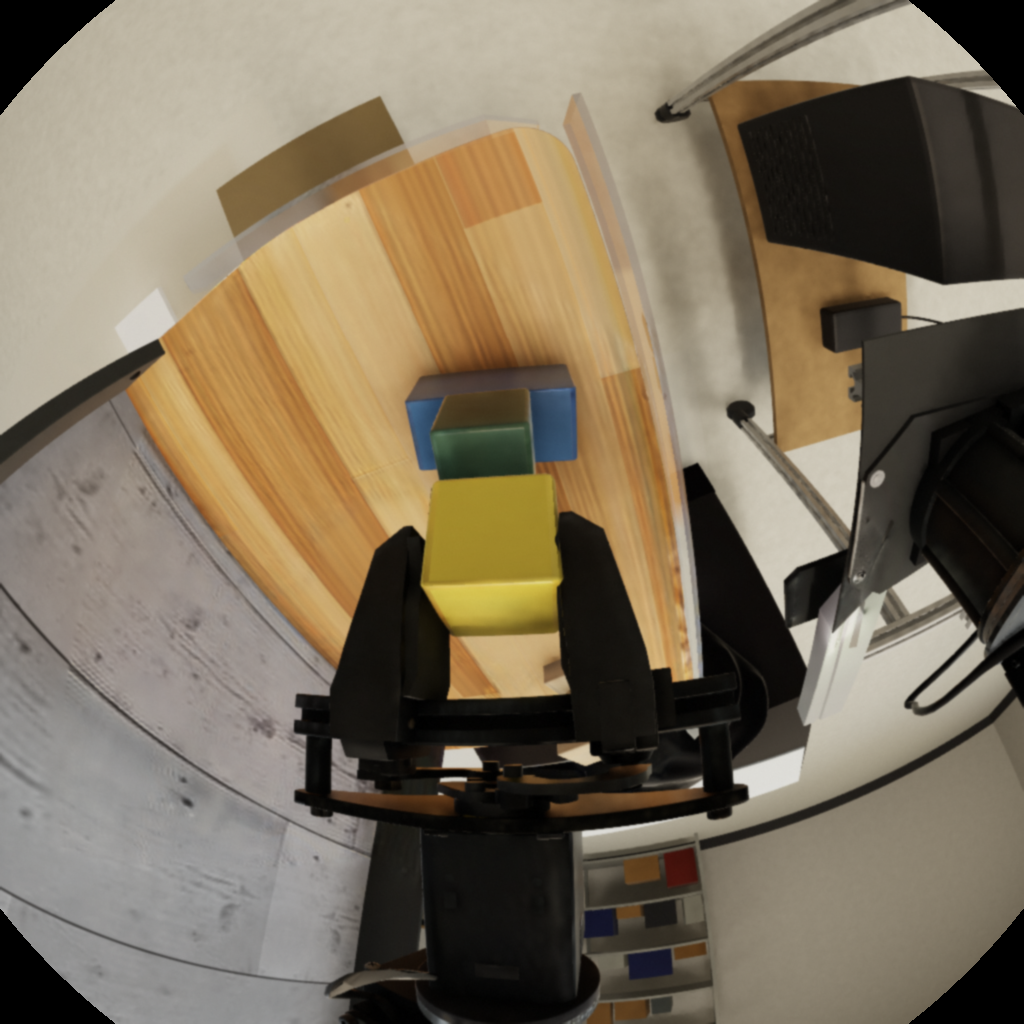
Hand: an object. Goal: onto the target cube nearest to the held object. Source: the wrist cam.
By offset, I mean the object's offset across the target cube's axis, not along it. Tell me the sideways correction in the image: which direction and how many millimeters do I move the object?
Left, 5 mm
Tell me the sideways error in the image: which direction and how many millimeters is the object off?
Right, 5 mm
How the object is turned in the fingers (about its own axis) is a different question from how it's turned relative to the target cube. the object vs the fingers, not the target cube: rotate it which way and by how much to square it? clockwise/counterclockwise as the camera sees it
counterclockwise, 6°
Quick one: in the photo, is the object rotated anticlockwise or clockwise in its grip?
It's rotated clockwise in its grip.
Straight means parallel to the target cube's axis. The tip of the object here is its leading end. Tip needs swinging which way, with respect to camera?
Away from the camera.
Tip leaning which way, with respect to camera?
Toward the camera.
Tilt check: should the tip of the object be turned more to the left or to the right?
right
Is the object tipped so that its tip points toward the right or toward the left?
Its tip points toward the left.
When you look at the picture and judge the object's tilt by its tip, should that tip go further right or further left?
The tip should go further right.
